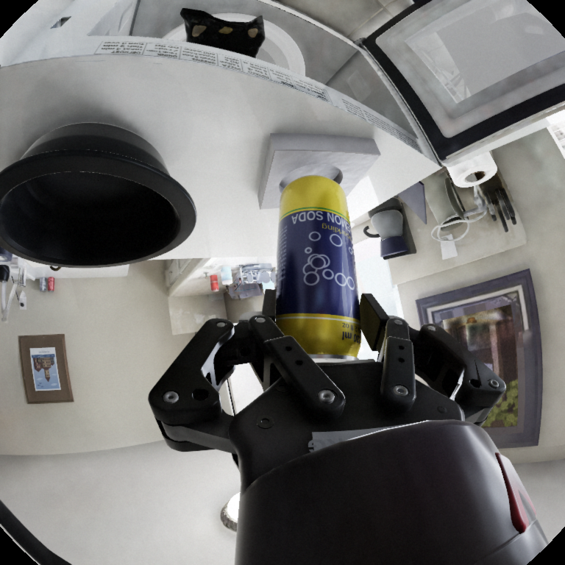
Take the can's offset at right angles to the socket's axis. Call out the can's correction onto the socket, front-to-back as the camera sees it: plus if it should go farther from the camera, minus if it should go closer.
+9.7 mm
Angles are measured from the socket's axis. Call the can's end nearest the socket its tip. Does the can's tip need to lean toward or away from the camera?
It needs to lean toward the camera.
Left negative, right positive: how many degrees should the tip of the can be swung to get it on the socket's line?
-8°
